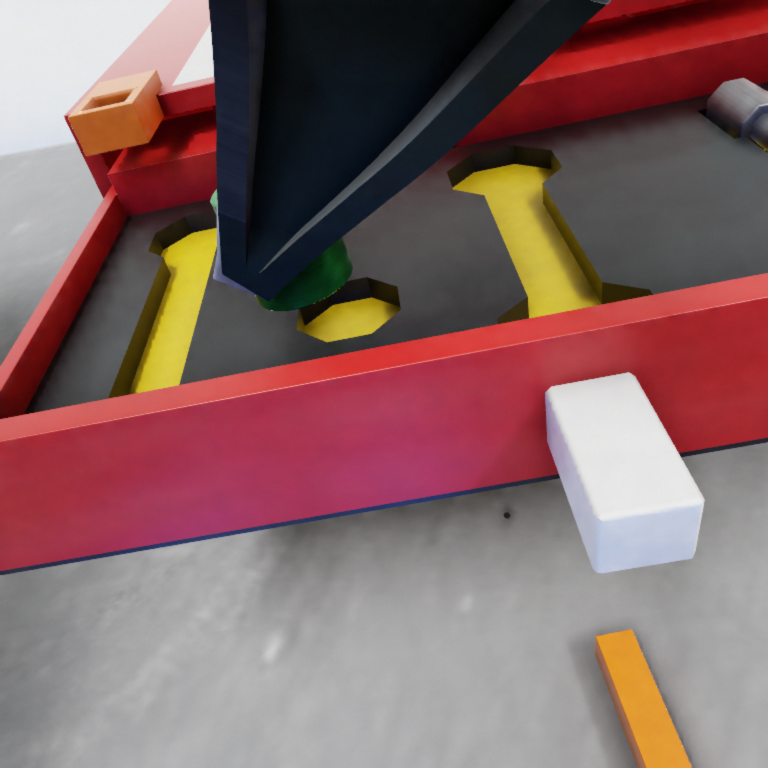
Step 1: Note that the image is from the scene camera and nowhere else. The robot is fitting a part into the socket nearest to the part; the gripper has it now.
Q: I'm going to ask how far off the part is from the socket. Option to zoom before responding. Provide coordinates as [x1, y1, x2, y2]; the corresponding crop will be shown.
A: [210, 200, 490, 480]
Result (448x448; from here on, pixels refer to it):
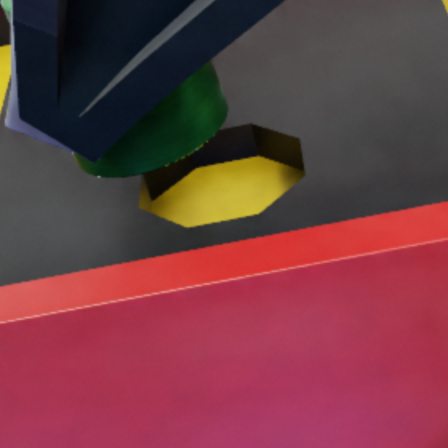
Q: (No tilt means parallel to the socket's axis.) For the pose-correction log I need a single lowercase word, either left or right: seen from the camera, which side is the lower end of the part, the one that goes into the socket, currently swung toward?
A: right
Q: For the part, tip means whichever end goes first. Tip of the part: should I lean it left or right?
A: Left.
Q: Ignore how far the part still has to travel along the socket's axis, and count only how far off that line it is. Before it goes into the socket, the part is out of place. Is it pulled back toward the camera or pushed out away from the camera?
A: Pulled back
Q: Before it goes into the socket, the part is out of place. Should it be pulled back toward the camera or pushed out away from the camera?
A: Pushed out
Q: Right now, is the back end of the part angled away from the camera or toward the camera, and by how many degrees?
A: Away from the camera, 3.7 degrees
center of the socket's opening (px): [220, 172]
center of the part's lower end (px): [152, 132]
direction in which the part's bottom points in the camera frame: [0.29, 0.76, 0.58]
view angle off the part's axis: 64.7°
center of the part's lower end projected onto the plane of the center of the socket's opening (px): [172, 199]
